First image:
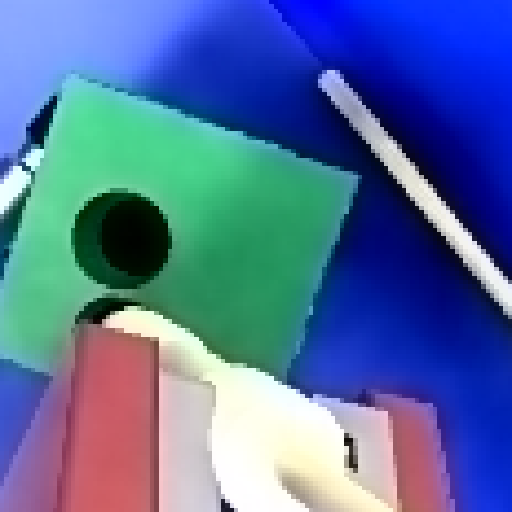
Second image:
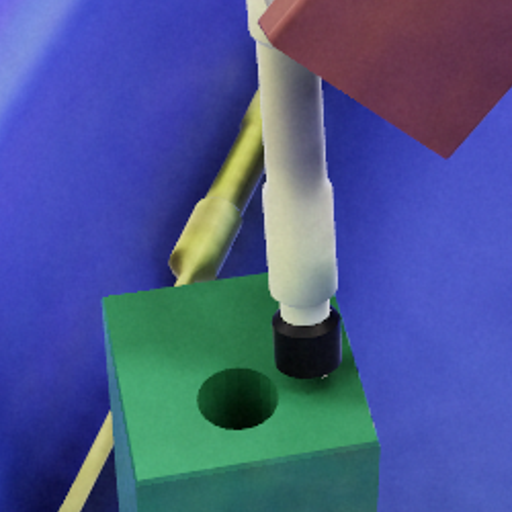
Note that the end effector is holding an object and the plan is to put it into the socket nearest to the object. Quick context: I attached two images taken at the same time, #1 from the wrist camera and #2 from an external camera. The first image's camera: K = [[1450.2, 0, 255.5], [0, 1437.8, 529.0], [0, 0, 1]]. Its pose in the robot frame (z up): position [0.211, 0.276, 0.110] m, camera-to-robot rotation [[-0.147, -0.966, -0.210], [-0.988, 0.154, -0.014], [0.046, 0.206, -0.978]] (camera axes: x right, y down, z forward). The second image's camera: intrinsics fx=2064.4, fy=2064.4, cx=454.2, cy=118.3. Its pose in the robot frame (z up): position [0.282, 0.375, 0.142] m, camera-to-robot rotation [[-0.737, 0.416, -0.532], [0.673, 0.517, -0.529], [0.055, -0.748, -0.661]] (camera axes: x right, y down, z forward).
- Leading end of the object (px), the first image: (111, 334)
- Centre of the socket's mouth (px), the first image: (121, 240)
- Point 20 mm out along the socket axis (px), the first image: (105, 243)
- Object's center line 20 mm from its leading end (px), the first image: (174, 381)
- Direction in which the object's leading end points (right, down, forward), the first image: [-0.28, -0.26, 0.92]
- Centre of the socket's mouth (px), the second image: (237, 398)
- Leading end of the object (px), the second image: (308, 365)
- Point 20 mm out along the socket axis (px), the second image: (234, 233)
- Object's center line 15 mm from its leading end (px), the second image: (299, 218)
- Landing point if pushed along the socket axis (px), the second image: (308, 374)
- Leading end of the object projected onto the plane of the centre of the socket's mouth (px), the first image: (112, 333)

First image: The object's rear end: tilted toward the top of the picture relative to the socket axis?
No

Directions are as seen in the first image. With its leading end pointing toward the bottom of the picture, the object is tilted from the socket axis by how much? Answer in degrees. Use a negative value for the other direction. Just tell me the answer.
-4

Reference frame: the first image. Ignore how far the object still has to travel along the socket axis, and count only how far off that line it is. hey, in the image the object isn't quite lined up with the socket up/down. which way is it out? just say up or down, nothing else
down

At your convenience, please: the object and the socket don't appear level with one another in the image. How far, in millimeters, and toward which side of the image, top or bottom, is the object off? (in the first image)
Toward the bottom, 7 mm

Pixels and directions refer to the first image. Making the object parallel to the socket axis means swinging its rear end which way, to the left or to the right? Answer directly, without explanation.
Left

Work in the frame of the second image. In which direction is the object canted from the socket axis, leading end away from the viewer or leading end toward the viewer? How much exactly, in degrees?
14° toward
